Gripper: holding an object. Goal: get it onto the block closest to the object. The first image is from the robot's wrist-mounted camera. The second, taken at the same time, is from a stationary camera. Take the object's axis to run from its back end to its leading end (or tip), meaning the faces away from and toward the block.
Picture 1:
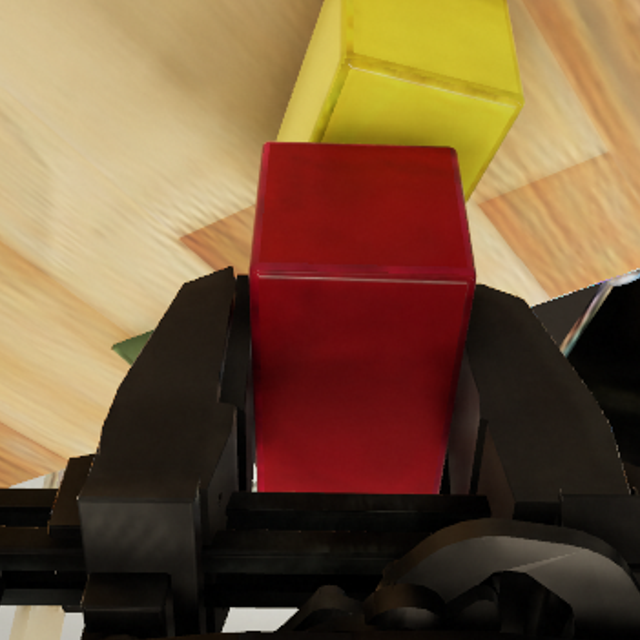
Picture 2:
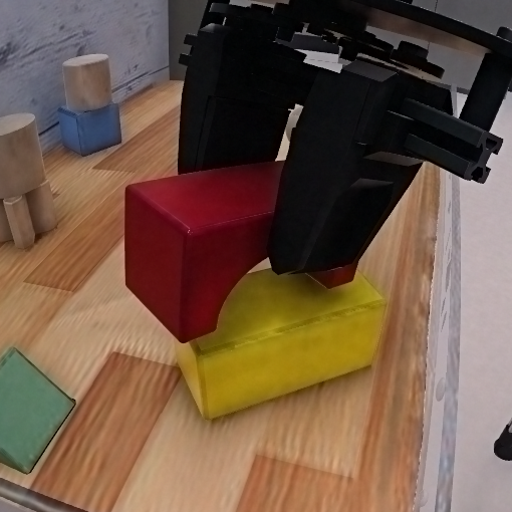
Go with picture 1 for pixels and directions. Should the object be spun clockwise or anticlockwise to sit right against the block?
clockwise

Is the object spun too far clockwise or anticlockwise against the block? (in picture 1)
anticlockwise

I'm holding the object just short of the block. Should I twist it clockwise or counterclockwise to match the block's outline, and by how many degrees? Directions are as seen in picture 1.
Clockwise, 15 degrees.

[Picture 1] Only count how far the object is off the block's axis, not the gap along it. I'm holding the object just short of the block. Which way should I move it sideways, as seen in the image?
Right.

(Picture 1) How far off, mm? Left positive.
3.9 mm

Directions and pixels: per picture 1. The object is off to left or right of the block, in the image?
Left

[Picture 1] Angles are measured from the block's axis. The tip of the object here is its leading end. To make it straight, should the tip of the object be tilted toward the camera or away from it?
The tip should be tilted 8° toward the camera.

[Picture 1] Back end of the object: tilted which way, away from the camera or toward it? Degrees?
Toward the camera, 8°

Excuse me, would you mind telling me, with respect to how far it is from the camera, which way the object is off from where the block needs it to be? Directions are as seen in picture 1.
Too far from the camera
